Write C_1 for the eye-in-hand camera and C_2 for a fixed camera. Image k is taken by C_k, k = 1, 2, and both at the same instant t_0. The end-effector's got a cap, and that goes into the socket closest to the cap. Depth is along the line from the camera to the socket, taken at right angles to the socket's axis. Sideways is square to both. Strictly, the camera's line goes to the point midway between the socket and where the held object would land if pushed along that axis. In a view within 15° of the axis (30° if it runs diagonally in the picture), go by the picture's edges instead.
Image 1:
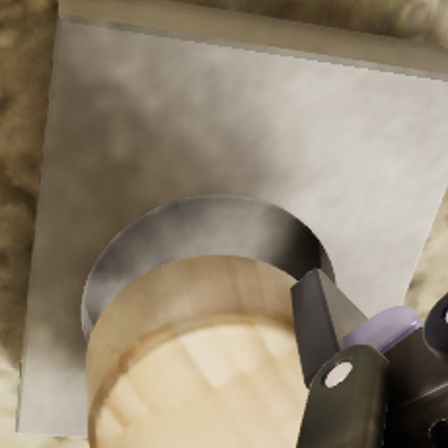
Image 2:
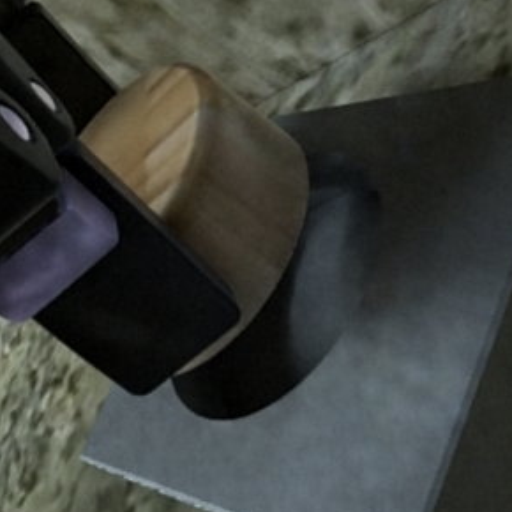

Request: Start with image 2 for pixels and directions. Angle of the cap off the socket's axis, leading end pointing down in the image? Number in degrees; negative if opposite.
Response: 0

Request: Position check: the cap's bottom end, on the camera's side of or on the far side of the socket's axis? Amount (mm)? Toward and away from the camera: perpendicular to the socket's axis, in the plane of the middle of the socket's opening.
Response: far side, 5.3 mm
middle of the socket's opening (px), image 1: (209, 312)
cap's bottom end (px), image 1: (207, 360)
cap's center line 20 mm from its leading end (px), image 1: (221, 423)
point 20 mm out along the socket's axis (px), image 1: (223, 368)
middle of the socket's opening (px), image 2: (265, 280)
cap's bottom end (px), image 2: (209, 251)
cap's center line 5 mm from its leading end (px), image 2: (188, 237)
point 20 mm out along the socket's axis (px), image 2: (180, 226)
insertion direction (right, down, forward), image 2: [0.68, 0.42, 0.59]
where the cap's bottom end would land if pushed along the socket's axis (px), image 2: (249, 276)
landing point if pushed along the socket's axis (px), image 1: (201, 333)
